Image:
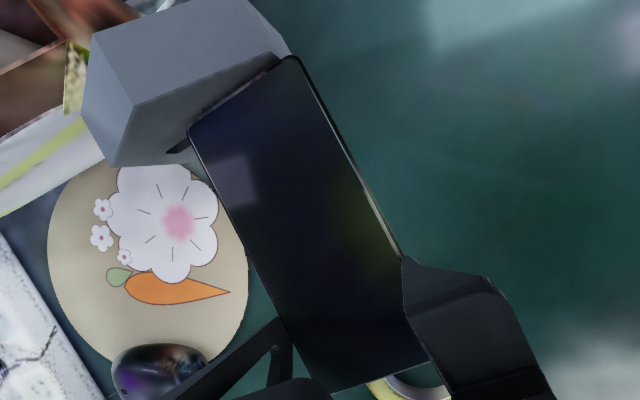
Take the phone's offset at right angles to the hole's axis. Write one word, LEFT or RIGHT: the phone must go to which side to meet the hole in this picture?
LEFT

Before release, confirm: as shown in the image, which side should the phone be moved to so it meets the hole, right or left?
Left

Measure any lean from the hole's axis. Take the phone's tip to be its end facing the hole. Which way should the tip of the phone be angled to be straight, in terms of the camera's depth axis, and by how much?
Toward the camera, 2°

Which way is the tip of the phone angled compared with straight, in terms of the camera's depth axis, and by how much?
Away from the camera, 2°

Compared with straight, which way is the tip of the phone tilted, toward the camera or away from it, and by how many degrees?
Away from the camera, 2°

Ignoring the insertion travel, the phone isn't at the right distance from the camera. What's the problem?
It's too close to the camera.

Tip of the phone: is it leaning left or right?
Right.

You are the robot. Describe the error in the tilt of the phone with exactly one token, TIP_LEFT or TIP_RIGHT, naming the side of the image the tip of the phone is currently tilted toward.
TIP_RIGHT

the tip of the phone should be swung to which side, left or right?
left
